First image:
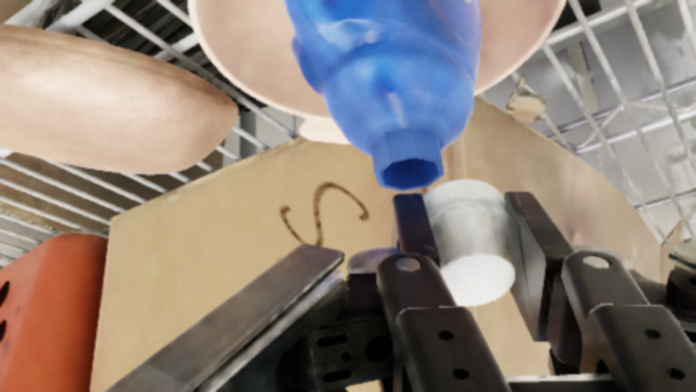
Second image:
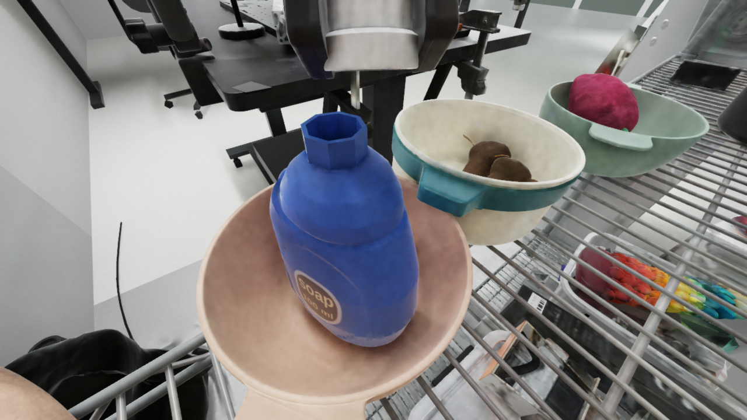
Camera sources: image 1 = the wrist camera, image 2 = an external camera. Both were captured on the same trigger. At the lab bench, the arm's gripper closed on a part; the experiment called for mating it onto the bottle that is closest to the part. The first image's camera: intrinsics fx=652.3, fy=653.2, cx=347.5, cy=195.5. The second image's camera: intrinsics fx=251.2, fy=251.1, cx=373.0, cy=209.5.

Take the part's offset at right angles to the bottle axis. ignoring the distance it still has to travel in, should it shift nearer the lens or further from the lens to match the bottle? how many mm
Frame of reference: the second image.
nearer the lens, 2 mm
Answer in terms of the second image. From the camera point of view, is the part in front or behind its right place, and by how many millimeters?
Behind, 2 mm
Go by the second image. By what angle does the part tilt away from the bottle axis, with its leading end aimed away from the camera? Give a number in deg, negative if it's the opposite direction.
-18
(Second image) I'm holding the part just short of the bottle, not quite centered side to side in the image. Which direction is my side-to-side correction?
Leftward.
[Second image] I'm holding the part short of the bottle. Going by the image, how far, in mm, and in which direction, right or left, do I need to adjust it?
11 mm, left
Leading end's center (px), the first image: (458, 212)
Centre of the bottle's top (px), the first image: (409, 174)
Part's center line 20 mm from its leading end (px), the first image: (472, 272)
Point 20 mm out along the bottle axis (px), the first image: (417, 240)
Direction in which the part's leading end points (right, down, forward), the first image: [-0.05, -0.70, 0.72]
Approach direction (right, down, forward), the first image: [-0.06, -0.88, 0.47]
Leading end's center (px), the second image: (371, 70)
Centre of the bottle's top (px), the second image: (333, 125)
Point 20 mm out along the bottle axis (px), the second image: (325, 46)
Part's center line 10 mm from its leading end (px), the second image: (369, 23)
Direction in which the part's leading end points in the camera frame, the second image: [0.02, 0.88, 0.47]
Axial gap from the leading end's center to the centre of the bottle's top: 14 mm
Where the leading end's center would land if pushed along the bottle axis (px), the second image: (370, 120)
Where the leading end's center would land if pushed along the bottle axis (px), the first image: (450, 166)
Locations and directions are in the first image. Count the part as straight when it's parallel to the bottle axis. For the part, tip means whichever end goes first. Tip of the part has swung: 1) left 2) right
1
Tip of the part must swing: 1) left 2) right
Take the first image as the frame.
2
